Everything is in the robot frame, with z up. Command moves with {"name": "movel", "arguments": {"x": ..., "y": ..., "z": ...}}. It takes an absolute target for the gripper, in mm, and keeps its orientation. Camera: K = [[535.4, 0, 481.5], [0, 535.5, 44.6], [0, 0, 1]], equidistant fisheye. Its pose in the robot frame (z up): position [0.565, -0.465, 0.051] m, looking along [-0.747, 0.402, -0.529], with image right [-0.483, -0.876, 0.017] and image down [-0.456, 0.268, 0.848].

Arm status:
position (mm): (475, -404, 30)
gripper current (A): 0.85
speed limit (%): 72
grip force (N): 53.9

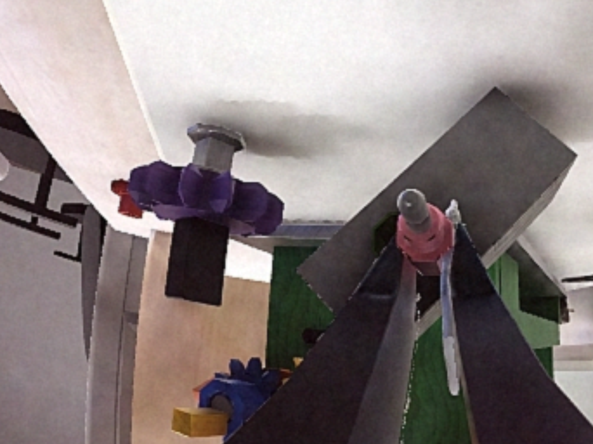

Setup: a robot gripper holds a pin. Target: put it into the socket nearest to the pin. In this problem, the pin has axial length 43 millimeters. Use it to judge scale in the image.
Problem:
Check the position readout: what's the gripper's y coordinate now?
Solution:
-404
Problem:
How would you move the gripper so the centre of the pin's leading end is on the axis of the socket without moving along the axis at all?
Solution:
{"name": "movel", "arguments": {"x": 479, "y": -398, "z": 27}}
